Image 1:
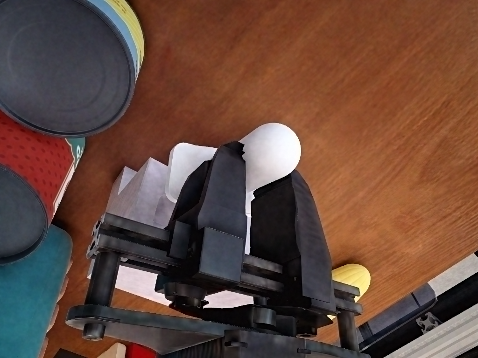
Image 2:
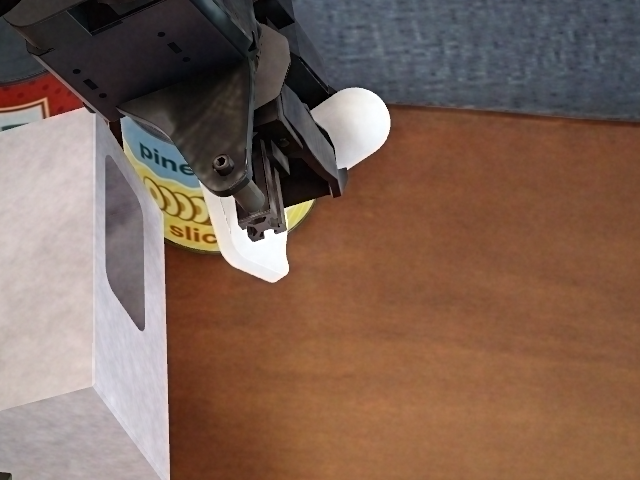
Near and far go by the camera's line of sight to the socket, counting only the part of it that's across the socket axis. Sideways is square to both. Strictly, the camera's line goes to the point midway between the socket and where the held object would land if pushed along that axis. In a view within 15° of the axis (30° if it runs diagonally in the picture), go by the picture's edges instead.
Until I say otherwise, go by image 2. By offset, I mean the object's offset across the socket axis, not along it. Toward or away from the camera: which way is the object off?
Away from the camera
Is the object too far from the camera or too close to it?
Too far from the camera, by 13.3 mm.
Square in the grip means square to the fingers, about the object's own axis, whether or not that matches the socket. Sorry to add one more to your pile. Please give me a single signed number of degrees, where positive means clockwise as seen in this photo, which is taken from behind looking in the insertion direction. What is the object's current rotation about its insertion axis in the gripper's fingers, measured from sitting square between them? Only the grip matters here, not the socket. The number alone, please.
-8
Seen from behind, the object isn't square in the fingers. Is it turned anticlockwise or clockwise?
anticlockwise
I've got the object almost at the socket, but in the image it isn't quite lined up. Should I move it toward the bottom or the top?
bottom
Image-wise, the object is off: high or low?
High
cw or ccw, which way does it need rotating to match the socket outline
cw
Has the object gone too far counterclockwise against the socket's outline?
Yes
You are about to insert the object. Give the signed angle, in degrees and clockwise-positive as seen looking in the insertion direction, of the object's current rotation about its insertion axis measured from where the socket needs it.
-13°
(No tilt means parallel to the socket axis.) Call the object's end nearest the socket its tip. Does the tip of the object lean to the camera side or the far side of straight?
It leans to the far side, by 13°.
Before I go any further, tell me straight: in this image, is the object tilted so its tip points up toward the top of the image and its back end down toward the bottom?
No
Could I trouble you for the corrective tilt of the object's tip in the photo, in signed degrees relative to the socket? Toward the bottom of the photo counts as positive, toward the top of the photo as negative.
-17°
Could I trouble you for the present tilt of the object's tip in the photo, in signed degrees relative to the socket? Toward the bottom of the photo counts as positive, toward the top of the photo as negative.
+17°
